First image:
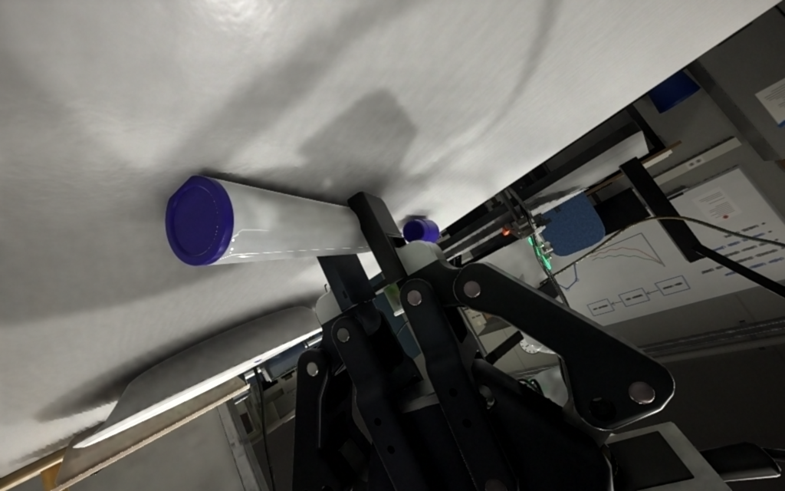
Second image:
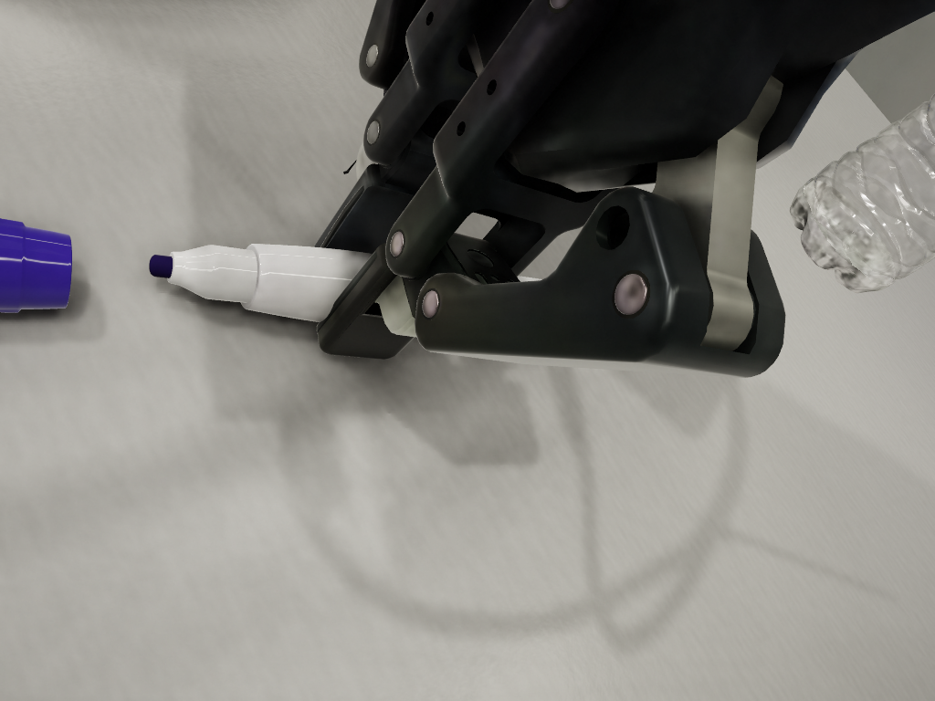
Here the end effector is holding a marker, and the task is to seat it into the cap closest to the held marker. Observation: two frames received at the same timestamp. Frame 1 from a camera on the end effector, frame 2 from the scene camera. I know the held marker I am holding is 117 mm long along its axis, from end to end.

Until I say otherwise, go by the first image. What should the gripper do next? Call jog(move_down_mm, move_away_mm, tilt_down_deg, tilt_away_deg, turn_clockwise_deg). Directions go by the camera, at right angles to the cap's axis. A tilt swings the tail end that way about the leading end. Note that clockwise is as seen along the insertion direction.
jog(-2.0, -2.8, 1, 1, 0)
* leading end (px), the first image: (399, 235)
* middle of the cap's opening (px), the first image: (413, 232)
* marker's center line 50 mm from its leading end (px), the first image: (356, 232)
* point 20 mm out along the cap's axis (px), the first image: (401, 231)
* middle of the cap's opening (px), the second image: (67, 271)
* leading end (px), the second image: (147, 264)
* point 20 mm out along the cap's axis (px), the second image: (174, 280)
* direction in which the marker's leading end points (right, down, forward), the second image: [-0.82, -0.06, -0.57]
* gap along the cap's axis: 15.0 mm
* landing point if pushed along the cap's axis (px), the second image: (67, 256)
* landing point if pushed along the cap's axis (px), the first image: (408, 235)
